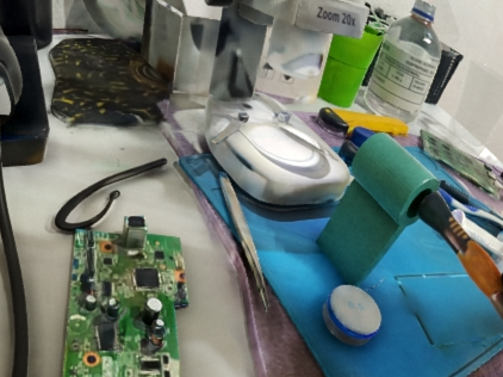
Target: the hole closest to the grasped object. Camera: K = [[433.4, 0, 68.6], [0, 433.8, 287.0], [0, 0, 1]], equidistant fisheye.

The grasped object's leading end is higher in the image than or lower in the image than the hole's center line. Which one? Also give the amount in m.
Higher, 0.003 m

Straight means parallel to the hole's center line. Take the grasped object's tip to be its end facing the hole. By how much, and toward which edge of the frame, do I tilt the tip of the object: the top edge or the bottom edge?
2° toward the bottom edge
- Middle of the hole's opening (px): (419, 203)
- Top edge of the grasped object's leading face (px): (435, 190)
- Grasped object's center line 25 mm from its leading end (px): (455, 235)
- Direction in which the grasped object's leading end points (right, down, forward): [-0.25, -0.76, 0.60]
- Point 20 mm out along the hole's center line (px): (443, 229)
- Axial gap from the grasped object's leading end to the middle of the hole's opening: 0.003 m
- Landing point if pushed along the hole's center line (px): (422, 198)
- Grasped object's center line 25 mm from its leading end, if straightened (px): (456, 234)
